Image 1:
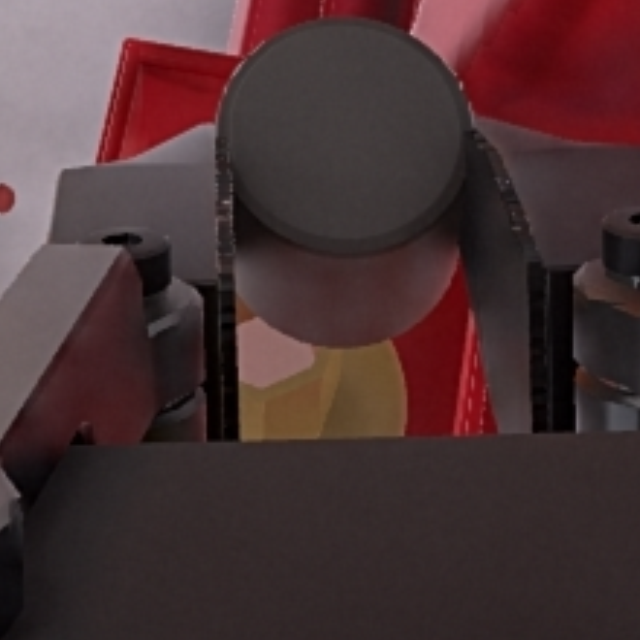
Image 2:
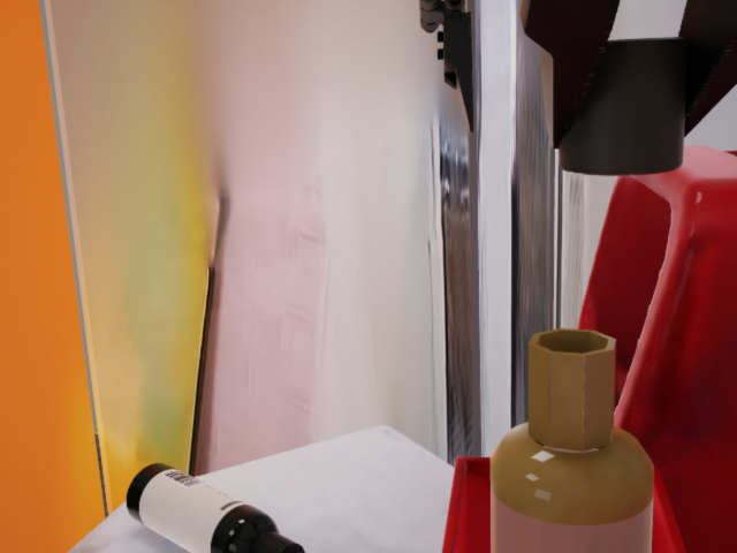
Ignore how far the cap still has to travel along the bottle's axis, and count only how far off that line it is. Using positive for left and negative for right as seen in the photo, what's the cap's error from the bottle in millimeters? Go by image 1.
-7.5 mm
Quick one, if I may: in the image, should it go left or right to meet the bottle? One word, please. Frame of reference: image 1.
left
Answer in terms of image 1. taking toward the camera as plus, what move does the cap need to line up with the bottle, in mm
-4.3 mm
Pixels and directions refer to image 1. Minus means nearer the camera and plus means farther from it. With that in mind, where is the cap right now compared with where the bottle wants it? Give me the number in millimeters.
-4.3 mm
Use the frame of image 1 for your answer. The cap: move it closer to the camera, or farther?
Farther
